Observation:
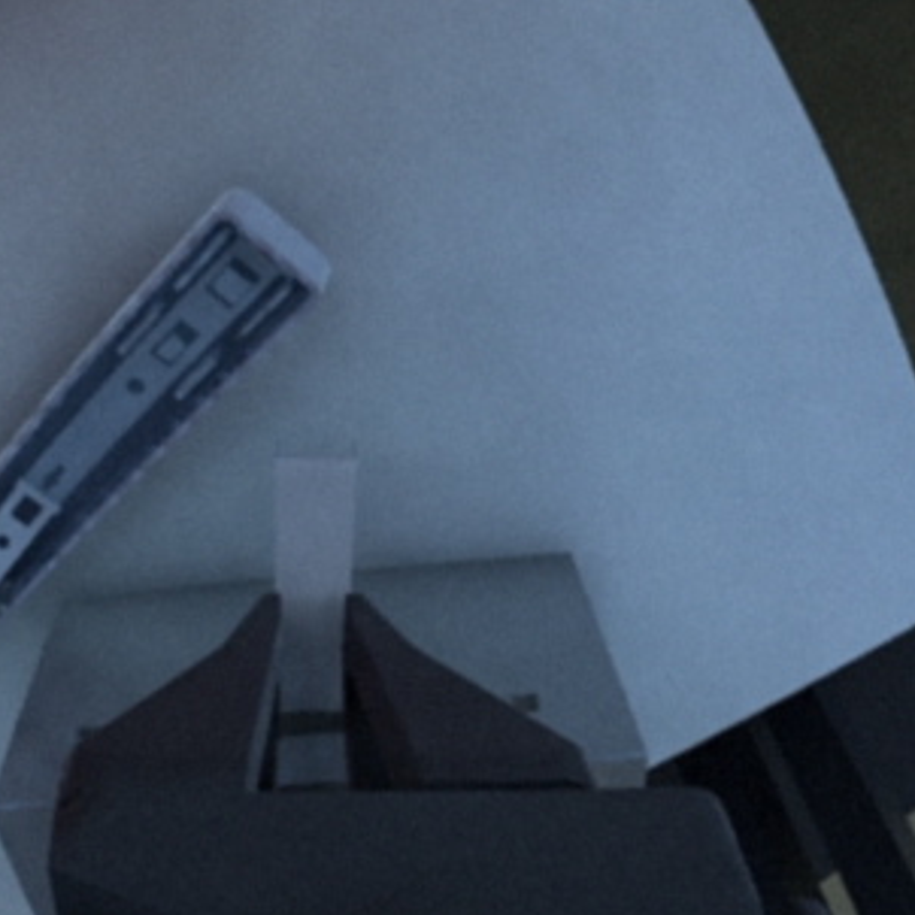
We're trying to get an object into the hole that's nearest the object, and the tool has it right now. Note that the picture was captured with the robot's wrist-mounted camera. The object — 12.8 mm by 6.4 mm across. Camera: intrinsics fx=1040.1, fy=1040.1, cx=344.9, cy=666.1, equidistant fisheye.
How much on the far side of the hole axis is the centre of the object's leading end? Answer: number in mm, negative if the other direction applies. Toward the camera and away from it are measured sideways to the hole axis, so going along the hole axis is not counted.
1.8
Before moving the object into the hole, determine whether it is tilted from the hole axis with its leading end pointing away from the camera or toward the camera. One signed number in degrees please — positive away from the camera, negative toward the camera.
1
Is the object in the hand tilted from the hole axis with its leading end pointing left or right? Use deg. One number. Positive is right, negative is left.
-7
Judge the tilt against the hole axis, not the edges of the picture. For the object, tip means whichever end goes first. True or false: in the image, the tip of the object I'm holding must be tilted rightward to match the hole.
True
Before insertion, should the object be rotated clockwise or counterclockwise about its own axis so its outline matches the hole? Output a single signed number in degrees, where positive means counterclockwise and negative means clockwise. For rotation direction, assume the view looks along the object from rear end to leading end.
0
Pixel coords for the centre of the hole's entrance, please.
(313, 721)
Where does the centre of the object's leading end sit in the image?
(310, 699)
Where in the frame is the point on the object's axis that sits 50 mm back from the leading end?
(315, 455)
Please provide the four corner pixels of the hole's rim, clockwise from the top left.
(277, 712), (349, 706), (350, 731), (276, 737)
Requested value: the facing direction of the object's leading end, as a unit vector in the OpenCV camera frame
[-0.04, 0.80, 0.59]
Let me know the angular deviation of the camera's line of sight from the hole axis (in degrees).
51 degrees
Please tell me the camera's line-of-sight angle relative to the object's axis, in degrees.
52 degrees
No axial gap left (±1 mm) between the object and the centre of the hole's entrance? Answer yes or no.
No
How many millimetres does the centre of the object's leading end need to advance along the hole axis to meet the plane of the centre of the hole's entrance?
3.9 mm
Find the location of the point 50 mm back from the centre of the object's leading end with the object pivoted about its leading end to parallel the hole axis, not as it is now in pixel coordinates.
(275, 456)
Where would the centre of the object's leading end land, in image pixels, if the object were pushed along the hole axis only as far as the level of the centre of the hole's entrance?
(312, 715)
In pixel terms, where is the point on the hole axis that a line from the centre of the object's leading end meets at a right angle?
(311, 705)
